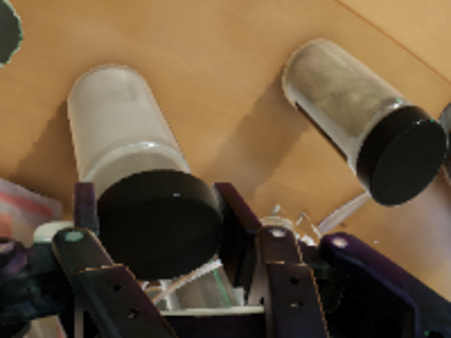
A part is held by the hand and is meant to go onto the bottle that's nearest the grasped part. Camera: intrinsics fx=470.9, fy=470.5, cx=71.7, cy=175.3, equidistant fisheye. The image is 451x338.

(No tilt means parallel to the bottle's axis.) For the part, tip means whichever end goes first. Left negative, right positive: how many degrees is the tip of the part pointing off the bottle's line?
8°
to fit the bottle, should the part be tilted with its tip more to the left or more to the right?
left
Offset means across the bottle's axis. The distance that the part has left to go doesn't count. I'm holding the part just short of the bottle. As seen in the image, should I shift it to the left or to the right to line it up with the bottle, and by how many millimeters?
To the left, 3.2 mm
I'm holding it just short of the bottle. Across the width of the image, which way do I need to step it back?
To the left.
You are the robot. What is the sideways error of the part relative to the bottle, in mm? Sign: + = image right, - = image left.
+3.2 mm
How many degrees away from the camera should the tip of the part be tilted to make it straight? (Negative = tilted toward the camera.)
3°
